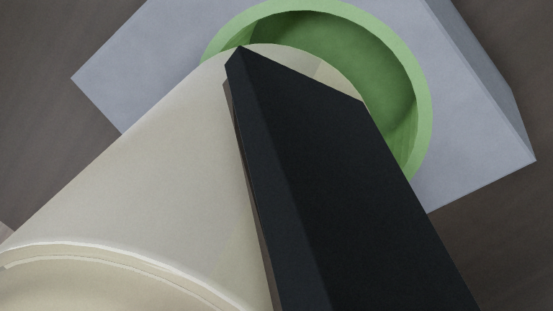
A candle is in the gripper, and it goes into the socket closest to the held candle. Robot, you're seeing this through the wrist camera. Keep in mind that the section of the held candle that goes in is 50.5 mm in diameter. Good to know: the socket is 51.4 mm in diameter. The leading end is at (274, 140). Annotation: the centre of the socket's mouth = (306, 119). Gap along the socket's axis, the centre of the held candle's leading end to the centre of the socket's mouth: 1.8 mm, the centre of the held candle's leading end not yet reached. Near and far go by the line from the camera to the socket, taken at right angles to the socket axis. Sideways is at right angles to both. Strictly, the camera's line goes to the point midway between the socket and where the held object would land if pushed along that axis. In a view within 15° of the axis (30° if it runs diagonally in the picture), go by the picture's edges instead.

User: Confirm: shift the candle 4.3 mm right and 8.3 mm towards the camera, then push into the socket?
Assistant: Yes. It's already straight, so go ahead.

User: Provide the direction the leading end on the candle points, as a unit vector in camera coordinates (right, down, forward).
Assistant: [0.24, -0.48, 0.84]

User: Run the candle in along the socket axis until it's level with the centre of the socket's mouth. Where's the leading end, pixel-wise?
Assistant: (276, 137)
